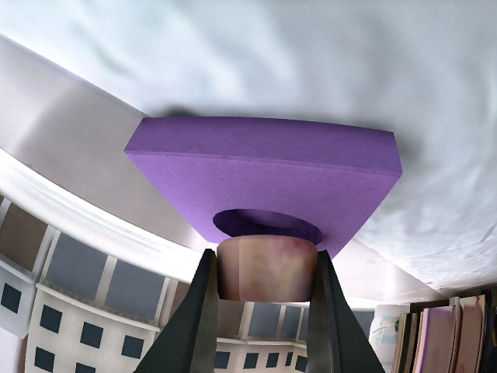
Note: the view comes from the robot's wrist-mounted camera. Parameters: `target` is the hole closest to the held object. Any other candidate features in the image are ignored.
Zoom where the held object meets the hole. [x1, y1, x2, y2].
[160, 140, 380, 360]
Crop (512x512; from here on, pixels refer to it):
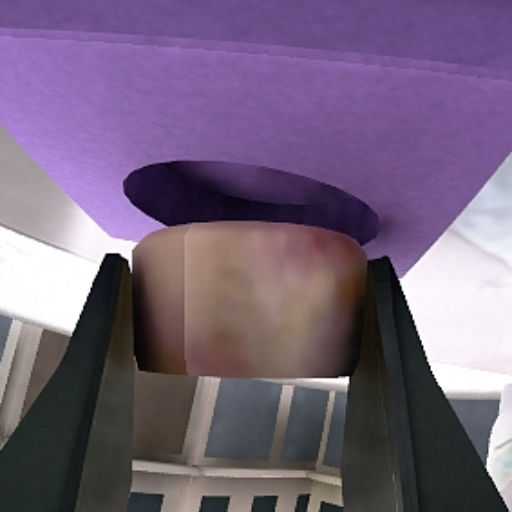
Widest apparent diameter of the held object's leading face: 227 px
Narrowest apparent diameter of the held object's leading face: 52 px
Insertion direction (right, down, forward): [0.20, -0.85, 0.48]
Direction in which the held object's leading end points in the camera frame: [0.05, -0.88, 0.47]
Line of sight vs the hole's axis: 72 degrees
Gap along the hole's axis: 5.1 mm
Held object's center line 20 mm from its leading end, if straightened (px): (234, 332)
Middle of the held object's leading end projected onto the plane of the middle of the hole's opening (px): (253, 231)
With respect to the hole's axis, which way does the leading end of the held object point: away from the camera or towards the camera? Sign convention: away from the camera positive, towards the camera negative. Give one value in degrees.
-1
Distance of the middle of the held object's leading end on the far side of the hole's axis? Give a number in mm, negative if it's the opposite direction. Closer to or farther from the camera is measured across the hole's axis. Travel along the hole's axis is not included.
10.5
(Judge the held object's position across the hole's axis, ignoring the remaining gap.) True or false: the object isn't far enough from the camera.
False
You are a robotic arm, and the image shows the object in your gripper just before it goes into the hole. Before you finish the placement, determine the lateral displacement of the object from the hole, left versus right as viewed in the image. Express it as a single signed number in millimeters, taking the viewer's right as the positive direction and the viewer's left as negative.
+1.4 mm
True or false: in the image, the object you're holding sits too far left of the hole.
False
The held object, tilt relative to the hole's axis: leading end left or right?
Left
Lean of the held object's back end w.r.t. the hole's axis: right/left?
Right
